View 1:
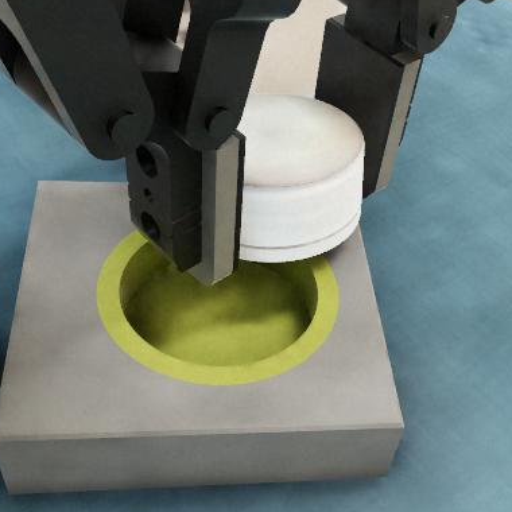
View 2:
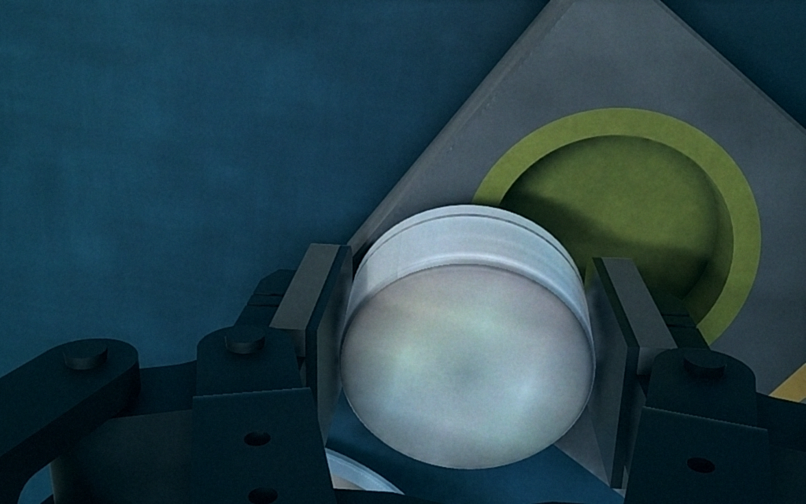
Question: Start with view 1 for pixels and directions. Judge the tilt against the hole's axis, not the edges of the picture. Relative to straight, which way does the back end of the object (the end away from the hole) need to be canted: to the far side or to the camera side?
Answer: Camera side
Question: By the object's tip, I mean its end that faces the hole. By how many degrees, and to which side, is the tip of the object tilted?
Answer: 5° to the right
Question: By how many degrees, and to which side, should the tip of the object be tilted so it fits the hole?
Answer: 5° to the left
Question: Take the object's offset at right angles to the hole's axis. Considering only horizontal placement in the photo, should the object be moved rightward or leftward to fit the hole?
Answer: It should be moved leftward.
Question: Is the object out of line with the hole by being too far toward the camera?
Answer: No
